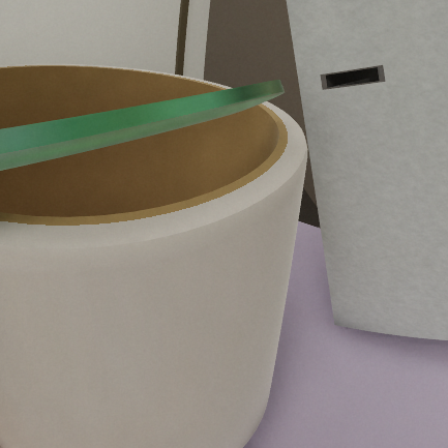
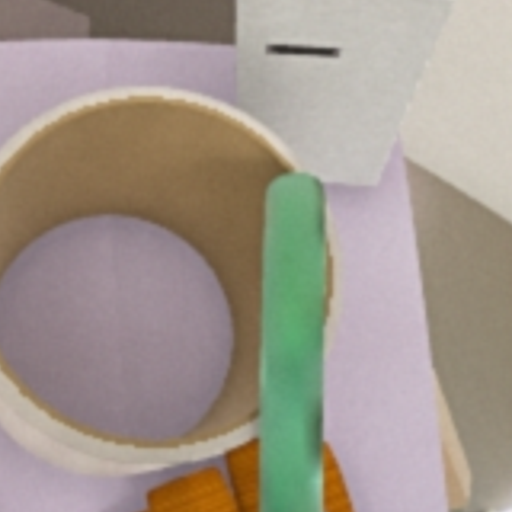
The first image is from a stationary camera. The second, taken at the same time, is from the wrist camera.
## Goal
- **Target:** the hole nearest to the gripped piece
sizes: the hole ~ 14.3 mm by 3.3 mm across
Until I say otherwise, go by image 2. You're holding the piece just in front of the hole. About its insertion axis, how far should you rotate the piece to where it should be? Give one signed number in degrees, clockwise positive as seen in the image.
+14°
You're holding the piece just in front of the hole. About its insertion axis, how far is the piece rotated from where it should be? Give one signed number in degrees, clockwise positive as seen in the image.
-14°
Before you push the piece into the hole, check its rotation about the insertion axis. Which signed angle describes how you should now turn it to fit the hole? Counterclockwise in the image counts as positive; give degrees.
-14°
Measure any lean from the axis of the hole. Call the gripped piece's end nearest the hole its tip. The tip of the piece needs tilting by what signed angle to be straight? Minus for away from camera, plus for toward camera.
-2°
